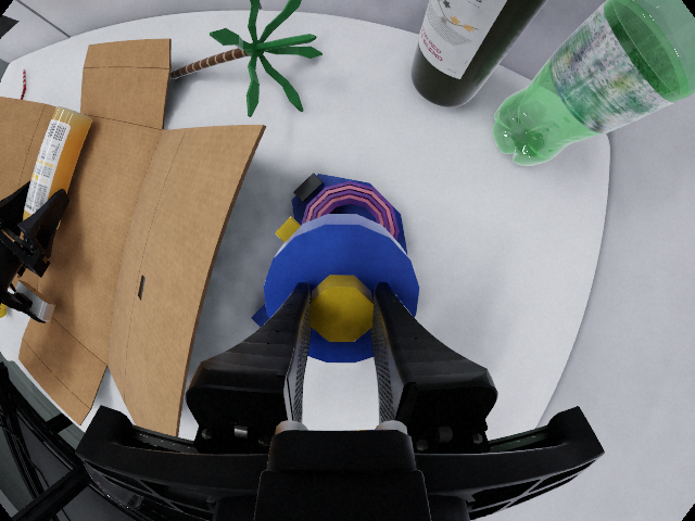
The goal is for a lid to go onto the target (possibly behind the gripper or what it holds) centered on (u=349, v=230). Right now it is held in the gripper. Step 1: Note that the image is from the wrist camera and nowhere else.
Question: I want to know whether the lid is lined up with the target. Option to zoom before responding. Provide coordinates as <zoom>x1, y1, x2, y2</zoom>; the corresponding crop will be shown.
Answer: <zoom>200, 140, 470, 410</zoom>
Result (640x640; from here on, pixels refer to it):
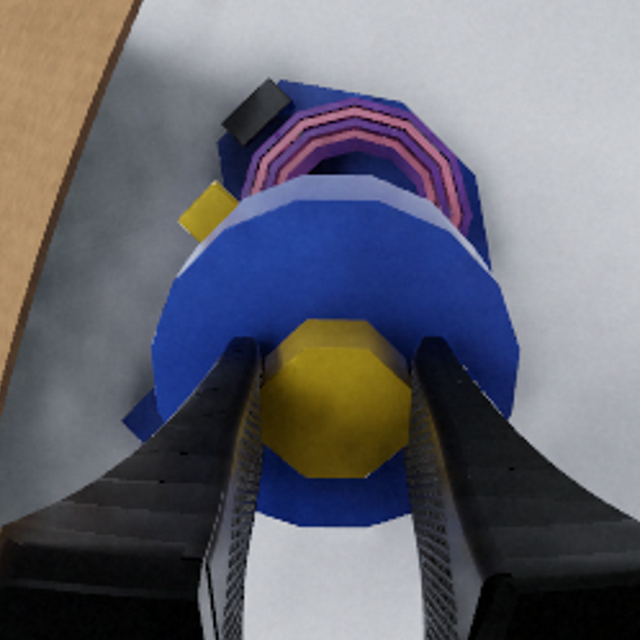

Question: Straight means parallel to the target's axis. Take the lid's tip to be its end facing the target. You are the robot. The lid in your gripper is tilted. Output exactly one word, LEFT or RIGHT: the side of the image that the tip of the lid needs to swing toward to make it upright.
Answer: RIGHT

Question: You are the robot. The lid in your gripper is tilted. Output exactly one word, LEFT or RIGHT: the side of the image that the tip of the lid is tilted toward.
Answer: LEFT

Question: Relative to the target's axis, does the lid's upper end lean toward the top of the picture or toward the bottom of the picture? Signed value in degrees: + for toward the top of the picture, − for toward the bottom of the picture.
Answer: -16.5

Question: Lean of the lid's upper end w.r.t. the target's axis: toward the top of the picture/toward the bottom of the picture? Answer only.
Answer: down

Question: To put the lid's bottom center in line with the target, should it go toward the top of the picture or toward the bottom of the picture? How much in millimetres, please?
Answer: 28.1 mm up

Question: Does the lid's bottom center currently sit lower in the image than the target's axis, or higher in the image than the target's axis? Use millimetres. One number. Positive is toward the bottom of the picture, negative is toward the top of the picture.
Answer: 28.1

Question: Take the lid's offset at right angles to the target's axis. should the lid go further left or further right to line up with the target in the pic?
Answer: further right

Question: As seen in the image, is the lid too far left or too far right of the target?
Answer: Too far left
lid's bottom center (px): [335, 330]
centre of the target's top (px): [353, 213]
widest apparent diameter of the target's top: 235 px
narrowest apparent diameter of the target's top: 228 px
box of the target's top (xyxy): [238, 99, 469, 329]
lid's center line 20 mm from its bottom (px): [335, 368]
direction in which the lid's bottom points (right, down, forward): [-0.02, -0.32, 0.95]
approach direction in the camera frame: [0.03, -0.04, 1.00]

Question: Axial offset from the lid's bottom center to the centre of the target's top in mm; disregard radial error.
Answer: Can't tell exactly from nearly end-on: about 19 to 38 mm. A look from the side would help.
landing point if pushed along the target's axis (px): [340, 319]
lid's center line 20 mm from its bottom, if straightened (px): [330, 340]
